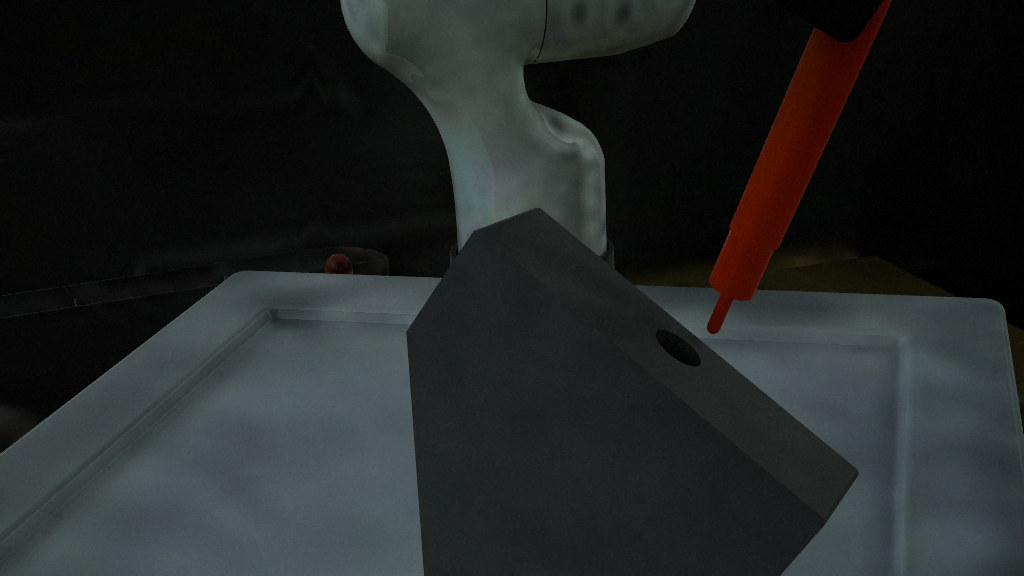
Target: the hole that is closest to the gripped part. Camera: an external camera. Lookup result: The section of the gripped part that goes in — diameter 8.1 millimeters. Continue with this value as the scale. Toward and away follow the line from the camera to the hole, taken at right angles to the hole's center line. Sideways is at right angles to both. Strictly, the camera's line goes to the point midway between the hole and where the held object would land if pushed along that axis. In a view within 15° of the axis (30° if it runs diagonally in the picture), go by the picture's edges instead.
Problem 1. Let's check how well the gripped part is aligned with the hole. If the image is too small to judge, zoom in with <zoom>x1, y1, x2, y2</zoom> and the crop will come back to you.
<zoom>650, 160, 890, 400</zoom>
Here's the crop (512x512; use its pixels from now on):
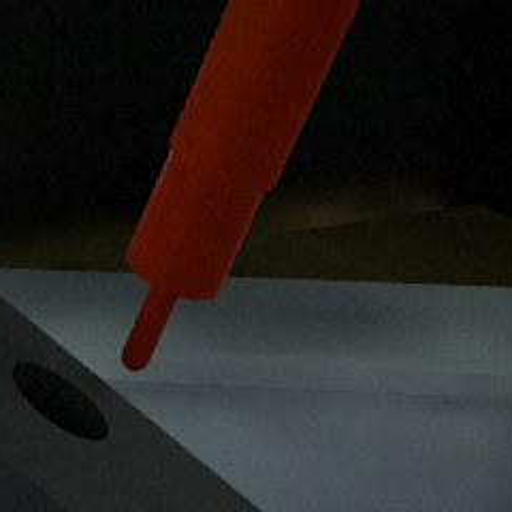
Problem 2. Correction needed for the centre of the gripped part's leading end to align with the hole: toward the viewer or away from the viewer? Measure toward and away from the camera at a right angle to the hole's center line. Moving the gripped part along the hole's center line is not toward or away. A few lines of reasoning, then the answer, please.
Leading end at (130, 369), hole at (60, 401)
Gap along the axis ≈ 2.2 mm
Pushed straight in, it lands at (115, 388)
Its miss has a component of 43.2 px away from the viewer
Scale that way ≈ 4.51 px/mm
Offset = 43.2 / 4.51 = 9.6 mm
So: toward
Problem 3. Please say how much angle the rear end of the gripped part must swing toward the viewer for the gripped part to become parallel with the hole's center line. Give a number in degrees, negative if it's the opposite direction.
-6
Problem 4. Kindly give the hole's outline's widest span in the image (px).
117
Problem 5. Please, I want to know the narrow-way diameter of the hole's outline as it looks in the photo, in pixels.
43
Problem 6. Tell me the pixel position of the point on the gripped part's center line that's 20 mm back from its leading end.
(221, 162)
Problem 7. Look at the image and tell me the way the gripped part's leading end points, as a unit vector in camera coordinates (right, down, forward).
[-0.30, 0.83, 0.46]
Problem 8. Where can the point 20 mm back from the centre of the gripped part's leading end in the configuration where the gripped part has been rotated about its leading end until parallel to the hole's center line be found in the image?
(274, 183)
